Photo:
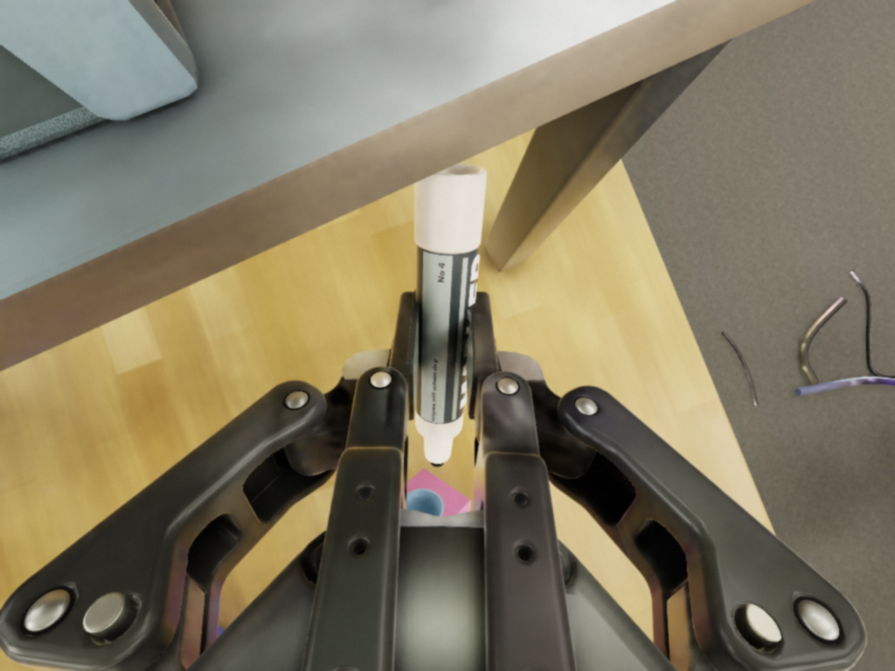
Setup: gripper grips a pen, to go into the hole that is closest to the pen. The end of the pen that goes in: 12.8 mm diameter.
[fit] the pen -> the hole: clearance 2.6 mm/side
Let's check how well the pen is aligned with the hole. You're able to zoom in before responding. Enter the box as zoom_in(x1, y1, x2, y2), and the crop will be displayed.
zoom_in(320, 340, 540, 560)
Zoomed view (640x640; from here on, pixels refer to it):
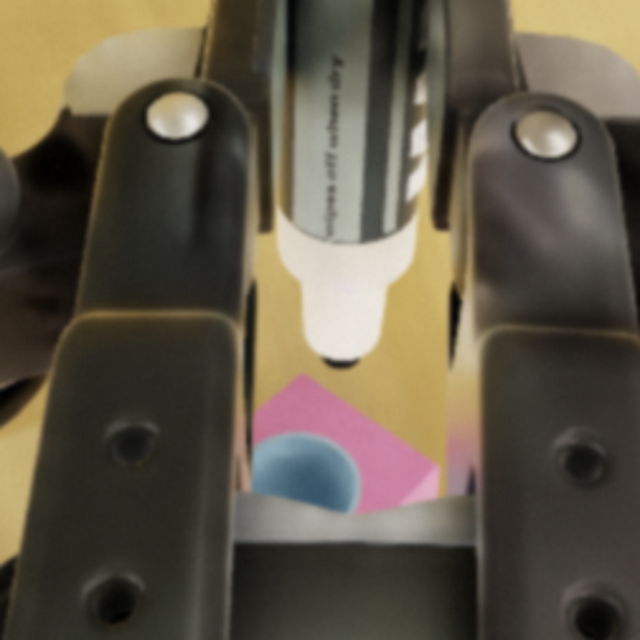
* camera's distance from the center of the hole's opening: 19.5 cm
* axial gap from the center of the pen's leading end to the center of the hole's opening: 26.2 mm
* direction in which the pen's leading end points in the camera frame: [-0.05, 0.85, 0.53]
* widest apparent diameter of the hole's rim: 119 px
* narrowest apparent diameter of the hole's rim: 100 px
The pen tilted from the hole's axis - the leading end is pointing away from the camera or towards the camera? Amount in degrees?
away, 3.8°
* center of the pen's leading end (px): (340, 360)
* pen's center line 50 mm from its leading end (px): (354, 74)
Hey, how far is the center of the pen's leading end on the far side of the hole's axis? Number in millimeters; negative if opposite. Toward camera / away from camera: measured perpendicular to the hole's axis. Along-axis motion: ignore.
-0.1
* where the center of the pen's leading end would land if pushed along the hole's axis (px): (336, 486)
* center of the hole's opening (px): (295, 485)
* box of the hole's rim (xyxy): [236, 437, 354, 537]
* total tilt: 3.8°
